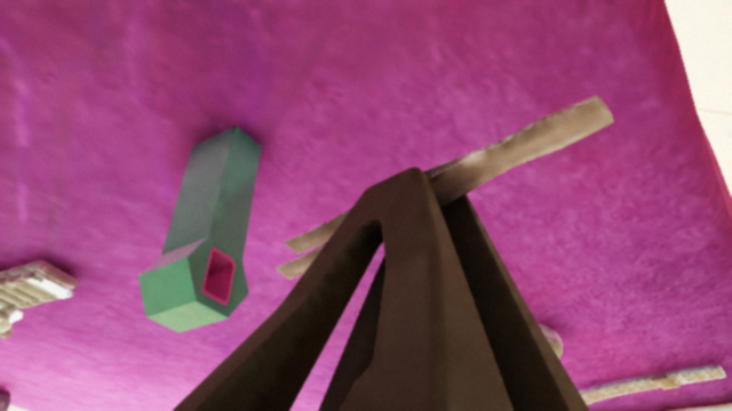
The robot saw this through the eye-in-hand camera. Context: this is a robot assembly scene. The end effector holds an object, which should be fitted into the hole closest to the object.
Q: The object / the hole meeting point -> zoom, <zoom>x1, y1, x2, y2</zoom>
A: <zoom>200, 180, 390, 370</zoom>
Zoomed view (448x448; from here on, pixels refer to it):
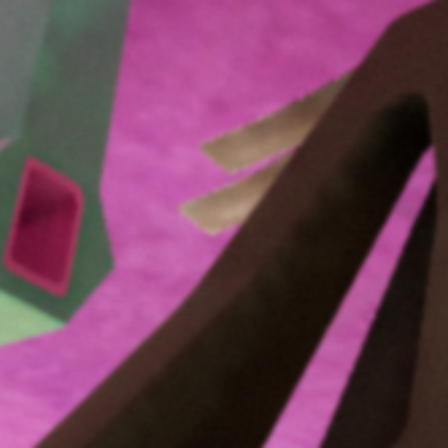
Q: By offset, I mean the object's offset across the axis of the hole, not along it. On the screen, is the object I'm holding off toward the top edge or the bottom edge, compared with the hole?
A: bottom
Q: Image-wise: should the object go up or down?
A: Up
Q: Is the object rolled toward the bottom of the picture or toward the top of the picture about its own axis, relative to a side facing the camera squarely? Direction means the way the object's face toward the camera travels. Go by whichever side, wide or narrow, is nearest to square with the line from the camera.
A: down
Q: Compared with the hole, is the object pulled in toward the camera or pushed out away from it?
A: Pushed out
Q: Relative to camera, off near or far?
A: Far
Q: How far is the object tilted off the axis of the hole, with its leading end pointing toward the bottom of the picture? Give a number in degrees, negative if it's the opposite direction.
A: +6
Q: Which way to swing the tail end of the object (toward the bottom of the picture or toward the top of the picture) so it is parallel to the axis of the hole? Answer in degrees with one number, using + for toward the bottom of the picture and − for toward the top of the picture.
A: +6
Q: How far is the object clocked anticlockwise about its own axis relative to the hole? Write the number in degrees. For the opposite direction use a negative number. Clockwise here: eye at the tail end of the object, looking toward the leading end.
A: -11
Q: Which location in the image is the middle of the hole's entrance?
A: (45,226)
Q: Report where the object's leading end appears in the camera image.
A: (202,190)
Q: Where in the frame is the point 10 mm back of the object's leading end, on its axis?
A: (272,155)
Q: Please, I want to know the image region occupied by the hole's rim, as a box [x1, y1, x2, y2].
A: [9, 165, 80, 288]
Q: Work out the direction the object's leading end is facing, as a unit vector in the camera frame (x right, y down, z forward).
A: [-0.76, 0.39, 0.52]
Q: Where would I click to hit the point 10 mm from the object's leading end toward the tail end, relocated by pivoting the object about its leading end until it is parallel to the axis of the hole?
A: (277,165)
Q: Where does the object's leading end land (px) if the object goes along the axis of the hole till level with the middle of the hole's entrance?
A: (71,234)
